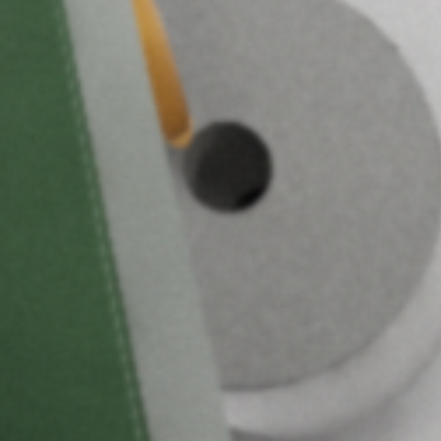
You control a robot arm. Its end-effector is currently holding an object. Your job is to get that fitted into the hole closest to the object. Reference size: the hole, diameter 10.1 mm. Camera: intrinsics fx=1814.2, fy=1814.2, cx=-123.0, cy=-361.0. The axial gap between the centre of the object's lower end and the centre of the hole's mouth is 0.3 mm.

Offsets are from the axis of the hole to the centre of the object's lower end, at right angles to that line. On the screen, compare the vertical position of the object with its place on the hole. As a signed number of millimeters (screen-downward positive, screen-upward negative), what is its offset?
-2.4 mm
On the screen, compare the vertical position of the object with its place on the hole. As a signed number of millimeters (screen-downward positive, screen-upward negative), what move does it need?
+2.4 mm
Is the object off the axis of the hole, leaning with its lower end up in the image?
no
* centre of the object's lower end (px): x=184, y=147
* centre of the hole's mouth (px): x=226, y=166
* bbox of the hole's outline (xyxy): [181, 121, 272, 212]
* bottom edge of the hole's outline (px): x=230, y=212
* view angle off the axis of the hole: 15 deg
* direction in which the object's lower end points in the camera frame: [0.32, 0.63, 0.71]
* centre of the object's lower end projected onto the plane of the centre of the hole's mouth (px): x=185, y=147
